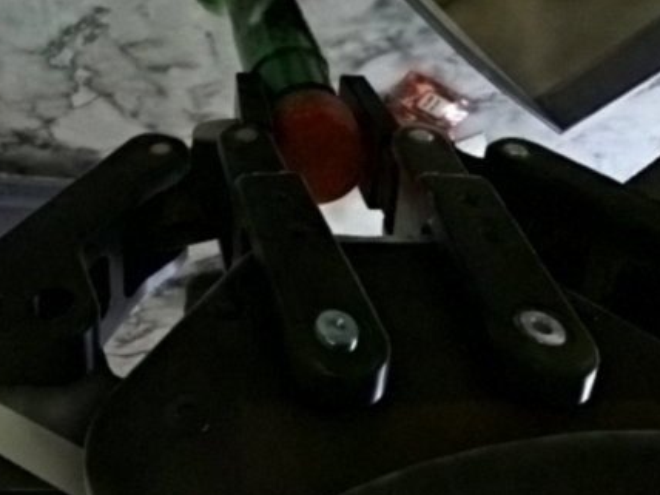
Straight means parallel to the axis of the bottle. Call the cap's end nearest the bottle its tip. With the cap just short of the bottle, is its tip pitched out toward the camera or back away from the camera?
Back away from the camera
